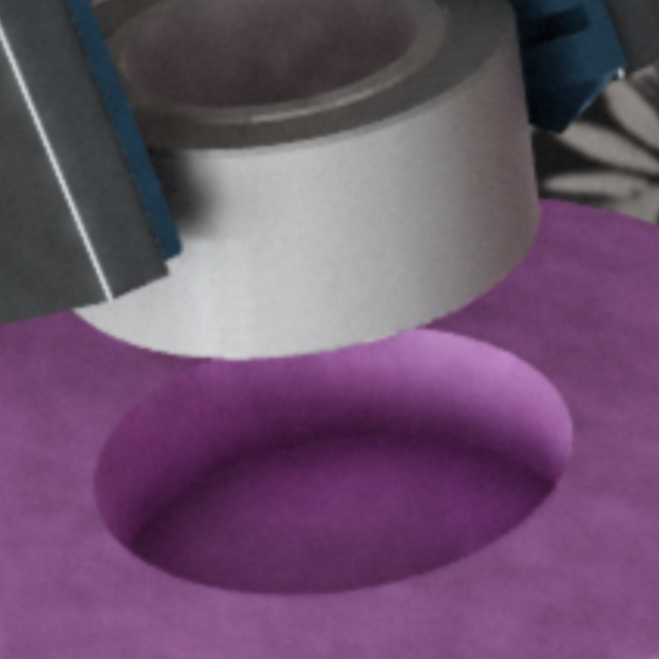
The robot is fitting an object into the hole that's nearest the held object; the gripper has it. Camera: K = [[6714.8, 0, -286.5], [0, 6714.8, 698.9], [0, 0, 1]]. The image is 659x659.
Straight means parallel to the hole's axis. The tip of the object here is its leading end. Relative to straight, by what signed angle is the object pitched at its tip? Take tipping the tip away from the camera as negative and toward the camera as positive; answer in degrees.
+6°
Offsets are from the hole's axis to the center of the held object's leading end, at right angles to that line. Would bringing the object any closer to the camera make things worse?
No
